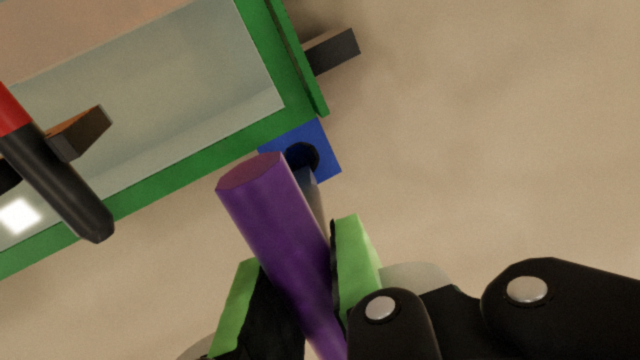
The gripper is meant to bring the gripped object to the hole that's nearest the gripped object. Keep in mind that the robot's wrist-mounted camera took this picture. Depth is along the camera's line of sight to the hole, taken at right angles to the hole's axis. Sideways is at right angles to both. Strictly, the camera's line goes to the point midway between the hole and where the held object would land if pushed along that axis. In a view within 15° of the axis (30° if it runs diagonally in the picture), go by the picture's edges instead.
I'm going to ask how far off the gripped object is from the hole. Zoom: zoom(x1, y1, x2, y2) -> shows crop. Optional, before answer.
zoom(260, 120, 360, 220)
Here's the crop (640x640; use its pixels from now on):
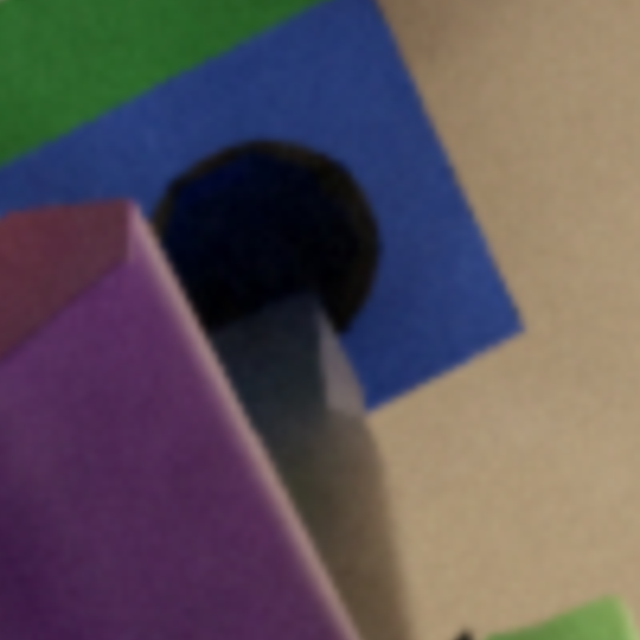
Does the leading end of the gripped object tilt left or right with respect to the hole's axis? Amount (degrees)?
Right, 8.9 deg
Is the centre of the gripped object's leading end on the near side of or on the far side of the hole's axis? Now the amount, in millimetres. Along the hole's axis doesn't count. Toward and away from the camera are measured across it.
Far side, 5.2 mm
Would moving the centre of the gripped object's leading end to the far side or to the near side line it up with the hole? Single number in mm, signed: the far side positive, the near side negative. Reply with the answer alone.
-5.2
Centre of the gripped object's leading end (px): [279, 348]
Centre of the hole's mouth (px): [261, 257]
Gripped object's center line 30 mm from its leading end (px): [299, 552]
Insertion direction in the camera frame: [-0.25, -0.37, 0.89]
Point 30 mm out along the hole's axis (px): [372, 435]
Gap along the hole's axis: 2.5 mm
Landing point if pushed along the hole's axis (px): [271, 335]
